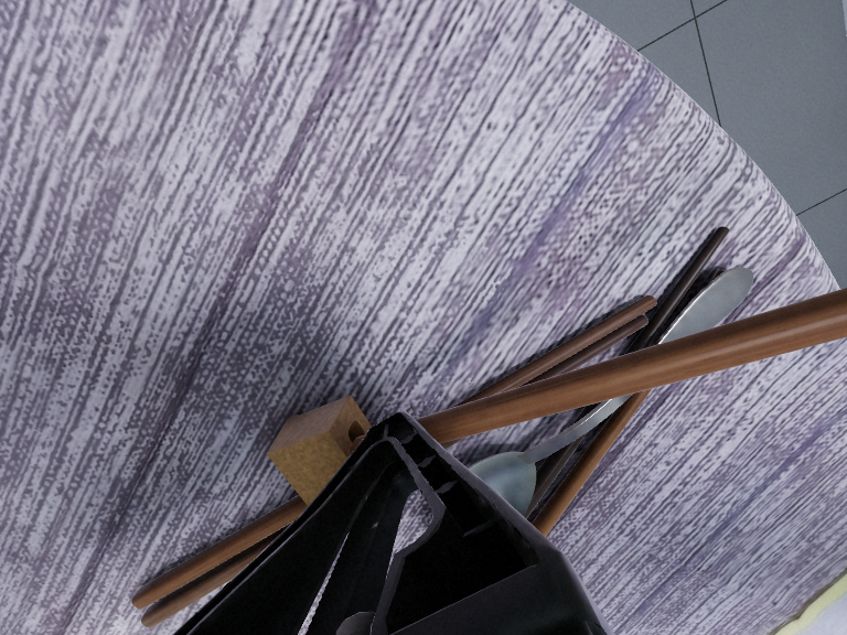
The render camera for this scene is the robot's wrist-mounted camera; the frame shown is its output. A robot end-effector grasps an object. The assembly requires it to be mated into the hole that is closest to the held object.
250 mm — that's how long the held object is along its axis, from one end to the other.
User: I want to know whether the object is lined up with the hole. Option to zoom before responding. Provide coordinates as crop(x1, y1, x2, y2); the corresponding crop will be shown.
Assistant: crop(280, 370, 420, 510)
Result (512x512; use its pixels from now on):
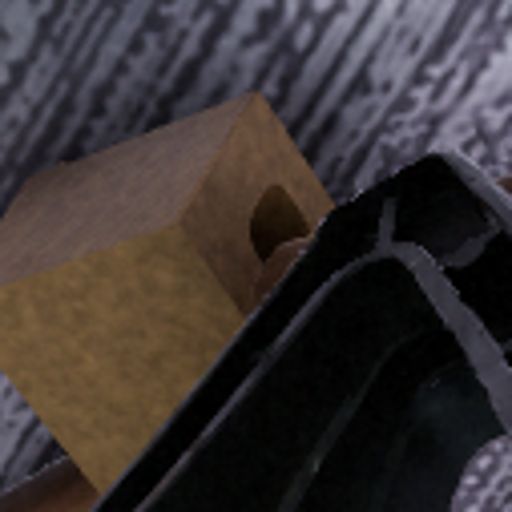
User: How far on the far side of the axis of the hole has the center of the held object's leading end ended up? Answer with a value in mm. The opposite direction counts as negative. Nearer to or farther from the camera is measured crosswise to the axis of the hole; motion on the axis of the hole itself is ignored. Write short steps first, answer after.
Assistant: Leading end at [281, 294], hole at [281, 235]
Gap along the axis ≈ 3.5 mm
Pushed straight in, it lands at [250, 304]
Its miss has a component of 46.4 px closer to the camera
Scale that way ≈ 6.59 px/mm
Offset = 46.4 / 6.59 = 7.0 mm
Final answer: -7.0
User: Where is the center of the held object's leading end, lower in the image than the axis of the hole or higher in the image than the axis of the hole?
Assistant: lower
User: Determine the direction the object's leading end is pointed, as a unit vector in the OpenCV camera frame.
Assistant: [-0.82, 0.38, 0.42]
